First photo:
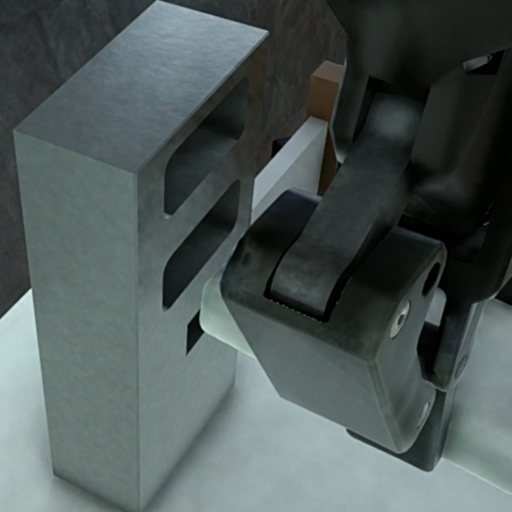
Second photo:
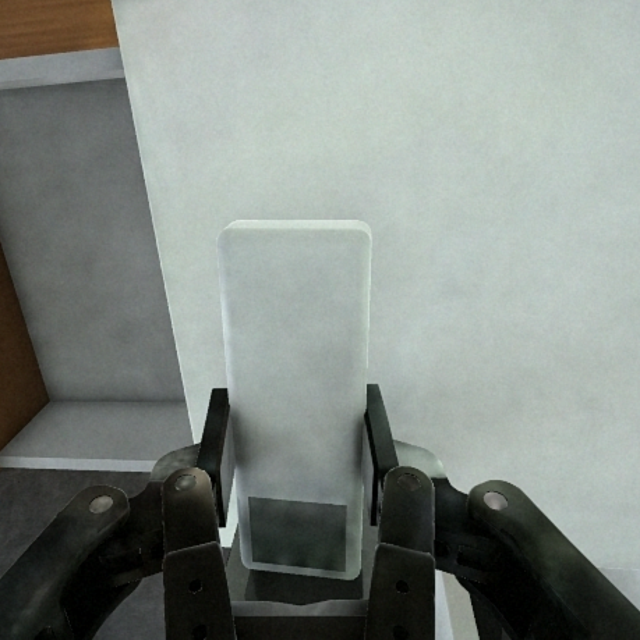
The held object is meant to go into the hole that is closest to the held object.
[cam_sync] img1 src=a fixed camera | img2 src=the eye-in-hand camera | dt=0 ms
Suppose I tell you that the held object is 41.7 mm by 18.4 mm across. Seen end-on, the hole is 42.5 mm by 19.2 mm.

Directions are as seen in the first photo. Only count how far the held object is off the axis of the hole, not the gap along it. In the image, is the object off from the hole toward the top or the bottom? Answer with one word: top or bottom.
bottom
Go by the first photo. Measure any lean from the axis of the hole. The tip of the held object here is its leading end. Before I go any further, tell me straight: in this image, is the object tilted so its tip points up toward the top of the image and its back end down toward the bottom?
Yes
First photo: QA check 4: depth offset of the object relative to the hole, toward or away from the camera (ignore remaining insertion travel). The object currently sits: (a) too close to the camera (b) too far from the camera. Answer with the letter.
b
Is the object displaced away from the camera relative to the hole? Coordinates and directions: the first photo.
Yes
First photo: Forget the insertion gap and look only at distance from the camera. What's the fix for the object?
Move it toward the camera.
